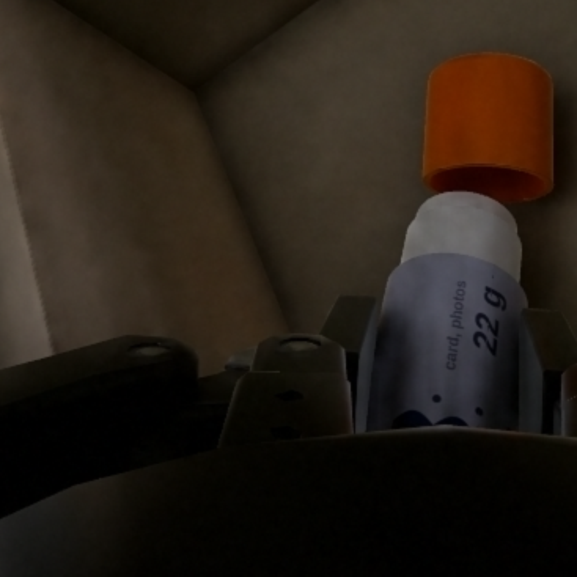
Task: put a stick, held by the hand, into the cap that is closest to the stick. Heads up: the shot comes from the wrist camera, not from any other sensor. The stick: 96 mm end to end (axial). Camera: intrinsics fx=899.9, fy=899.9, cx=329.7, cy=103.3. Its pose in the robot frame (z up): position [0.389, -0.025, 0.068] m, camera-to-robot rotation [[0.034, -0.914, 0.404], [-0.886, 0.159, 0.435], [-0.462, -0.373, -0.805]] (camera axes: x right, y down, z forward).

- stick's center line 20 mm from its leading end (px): (454, 306)
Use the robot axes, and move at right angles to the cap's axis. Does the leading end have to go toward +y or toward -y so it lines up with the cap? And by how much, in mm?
3.8 mm -y
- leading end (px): (465, 226)
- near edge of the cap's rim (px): (488, 166)
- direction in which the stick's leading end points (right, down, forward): [0.21, -0.65, 0.73]
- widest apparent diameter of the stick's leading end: 102 px
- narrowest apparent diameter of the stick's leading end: 67 px
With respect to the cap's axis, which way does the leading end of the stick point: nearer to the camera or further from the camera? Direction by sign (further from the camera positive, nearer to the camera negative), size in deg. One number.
27
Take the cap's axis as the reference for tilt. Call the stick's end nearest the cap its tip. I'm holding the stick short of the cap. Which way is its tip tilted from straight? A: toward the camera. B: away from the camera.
B
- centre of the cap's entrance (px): (487, 185)
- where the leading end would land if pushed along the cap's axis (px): (467, 184)
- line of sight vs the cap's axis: 72°
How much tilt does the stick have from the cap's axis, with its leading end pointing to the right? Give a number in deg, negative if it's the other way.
4
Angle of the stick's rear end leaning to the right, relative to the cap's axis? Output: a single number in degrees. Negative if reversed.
-4
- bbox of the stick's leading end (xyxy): [415, 191, 517, 259]
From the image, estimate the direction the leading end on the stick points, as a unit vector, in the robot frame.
[0.90, 0.03, -0.45]
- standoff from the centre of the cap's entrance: 9.1 mm
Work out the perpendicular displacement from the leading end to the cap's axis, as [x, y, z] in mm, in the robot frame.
[-0.2, -3.8, -1.5]
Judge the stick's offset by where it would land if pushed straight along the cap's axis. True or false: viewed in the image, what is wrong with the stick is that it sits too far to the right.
False
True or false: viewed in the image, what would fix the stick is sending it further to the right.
True
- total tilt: 27°
